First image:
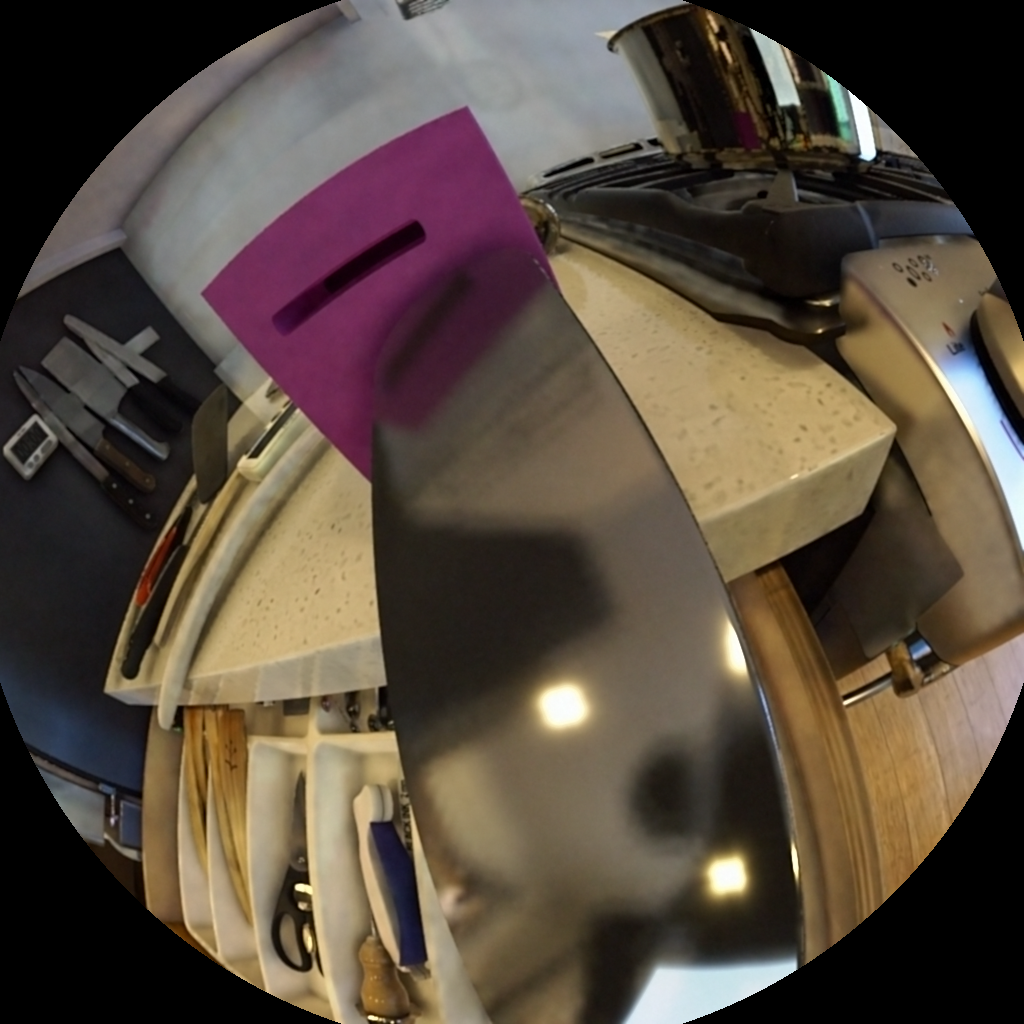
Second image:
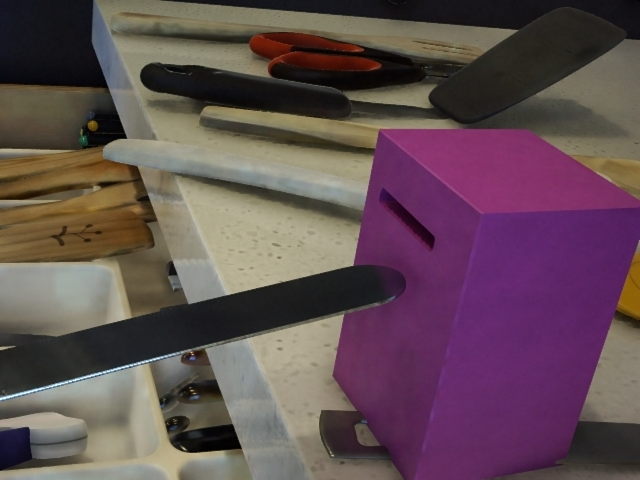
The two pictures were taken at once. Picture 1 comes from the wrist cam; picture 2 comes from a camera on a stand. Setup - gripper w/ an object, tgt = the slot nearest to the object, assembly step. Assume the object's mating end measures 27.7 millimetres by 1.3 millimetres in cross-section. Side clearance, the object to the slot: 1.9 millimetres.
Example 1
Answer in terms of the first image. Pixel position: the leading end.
[441, 282]
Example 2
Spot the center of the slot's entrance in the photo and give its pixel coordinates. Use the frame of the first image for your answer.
[343, 277]
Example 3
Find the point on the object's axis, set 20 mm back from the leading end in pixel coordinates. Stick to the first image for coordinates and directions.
[453, 351]
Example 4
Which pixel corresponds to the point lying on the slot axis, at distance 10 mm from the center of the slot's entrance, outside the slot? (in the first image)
[329, 288]
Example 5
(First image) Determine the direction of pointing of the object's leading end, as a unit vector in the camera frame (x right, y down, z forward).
[-0.21, -0.85, 0.48]
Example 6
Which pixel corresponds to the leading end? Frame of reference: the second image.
[401, 275]
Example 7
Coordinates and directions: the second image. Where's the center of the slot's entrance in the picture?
[405, 218]
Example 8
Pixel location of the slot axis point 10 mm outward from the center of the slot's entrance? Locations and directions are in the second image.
[372, 220]
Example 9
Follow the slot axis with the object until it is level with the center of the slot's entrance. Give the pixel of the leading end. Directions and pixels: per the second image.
[423, 273]
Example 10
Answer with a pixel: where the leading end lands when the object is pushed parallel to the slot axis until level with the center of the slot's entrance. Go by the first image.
[440, 276]
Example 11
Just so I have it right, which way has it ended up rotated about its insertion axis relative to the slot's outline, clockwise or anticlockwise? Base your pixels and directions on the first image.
Anticlockwise
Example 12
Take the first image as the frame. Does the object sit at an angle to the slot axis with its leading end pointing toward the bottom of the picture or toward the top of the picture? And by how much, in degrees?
14.8° up
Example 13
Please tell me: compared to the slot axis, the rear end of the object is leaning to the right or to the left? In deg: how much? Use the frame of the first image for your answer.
1.2° right
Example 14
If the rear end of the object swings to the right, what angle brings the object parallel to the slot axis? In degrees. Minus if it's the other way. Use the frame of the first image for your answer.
-1.2
